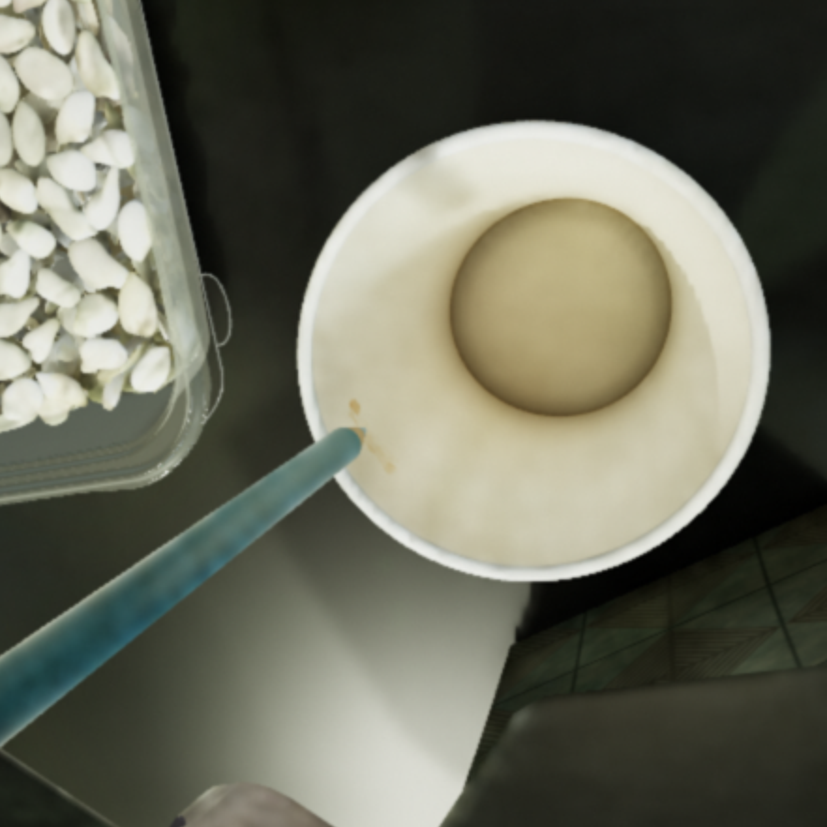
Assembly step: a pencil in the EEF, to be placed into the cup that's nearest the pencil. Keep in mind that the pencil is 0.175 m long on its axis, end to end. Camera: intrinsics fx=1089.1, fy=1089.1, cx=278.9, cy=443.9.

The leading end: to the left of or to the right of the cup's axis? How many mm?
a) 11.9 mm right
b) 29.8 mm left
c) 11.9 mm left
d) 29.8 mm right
b
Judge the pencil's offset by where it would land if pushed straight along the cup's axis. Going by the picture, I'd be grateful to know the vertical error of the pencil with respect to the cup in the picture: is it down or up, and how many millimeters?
Down, 15.2 mm
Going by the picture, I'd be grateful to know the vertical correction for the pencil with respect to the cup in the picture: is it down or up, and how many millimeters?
Up, 15.2 mm
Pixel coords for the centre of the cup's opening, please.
(516, 362)
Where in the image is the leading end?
(363, 430)
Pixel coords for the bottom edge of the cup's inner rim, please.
(506, 569)
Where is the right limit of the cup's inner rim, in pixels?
(752, 372)
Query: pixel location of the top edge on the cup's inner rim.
(527, 136)
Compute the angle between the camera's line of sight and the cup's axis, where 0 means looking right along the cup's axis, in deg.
10°
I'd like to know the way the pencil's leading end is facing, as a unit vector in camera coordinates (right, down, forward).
[0.34, -0.21, 0.92]
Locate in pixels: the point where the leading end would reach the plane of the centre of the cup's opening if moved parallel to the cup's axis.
(364, 429)
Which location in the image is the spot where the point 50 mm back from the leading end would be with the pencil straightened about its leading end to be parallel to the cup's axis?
(288, 490)
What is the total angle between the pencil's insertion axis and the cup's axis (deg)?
1°
